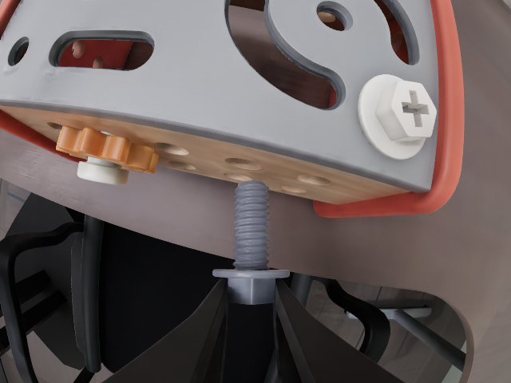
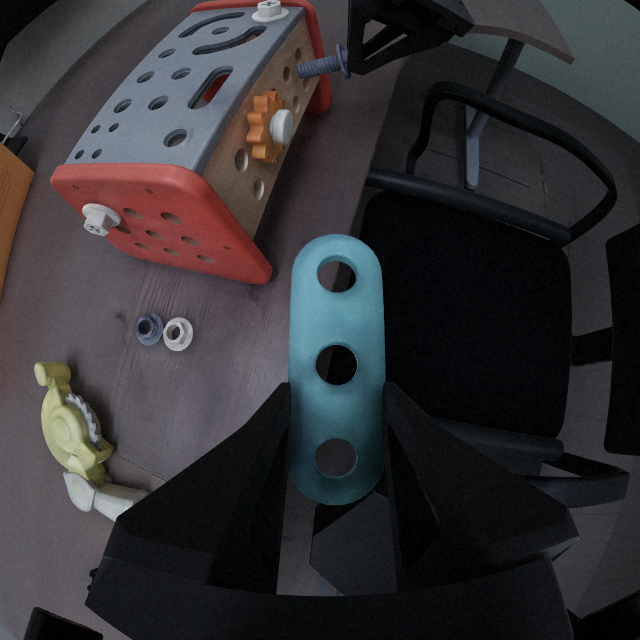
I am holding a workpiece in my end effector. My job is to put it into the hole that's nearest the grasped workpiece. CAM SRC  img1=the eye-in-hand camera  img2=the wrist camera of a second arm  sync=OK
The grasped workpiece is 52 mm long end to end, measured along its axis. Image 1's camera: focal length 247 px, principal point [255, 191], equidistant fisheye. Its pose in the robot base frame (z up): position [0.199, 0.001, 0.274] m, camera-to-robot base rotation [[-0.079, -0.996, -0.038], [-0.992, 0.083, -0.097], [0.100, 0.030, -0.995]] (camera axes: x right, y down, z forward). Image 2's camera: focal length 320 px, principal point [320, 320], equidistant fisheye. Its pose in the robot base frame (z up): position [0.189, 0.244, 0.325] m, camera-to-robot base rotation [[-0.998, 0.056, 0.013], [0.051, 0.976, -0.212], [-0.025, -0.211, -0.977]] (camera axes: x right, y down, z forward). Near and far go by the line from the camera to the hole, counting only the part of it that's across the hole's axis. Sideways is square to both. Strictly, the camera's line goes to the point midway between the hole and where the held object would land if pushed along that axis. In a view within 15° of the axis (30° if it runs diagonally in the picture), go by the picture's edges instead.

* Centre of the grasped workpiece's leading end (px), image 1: [253, 185]
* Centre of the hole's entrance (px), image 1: [243, 164]
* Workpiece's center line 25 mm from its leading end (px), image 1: [252, 239]
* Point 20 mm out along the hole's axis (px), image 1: [234, 206]
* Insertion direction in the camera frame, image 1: [0.19, -0.97, 0.15]
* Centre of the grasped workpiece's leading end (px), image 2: [298, 71]
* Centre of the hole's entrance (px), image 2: [287, 75]
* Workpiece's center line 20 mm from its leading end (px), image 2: [320, 66]
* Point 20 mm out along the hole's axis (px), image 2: [309, 74]
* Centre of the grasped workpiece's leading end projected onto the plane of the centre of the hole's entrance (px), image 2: [289, 72]
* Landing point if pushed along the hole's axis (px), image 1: [256, 167]

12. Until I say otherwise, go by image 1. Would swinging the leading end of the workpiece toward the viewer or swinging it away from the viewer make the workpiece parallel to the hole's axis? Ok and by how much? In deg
10 degrees toward

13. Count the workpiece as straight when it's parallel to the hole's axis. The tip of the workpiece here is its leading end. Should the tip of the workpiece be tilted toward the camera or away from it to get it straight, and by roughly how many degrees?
Toward the camera, 10°

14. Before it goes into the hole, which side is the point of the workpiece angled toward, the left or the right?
It's angled toward the left.

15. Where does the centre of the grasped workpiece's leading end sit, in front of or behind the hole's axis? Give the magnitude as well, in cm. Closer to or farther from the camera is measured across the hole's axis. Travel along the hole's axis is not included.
0.1 cm behind

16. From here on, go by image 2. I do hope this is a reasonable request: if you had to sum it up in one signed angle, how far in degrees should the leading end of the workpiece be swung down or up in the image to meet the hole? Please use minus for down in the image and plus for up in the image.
+13°

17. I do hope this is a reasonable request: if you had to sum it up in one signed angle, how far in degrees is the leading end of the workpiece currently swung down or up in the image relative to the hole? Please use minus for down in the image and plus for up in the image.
-13°

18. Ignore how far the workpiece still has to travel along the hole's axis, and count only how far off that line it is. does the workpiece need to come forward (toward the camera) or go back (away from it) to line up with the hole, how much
forward, 6 mm

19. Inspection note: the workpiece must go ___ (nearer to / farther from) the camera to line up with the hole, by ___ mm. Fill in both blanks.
Nearer to, 6 mm
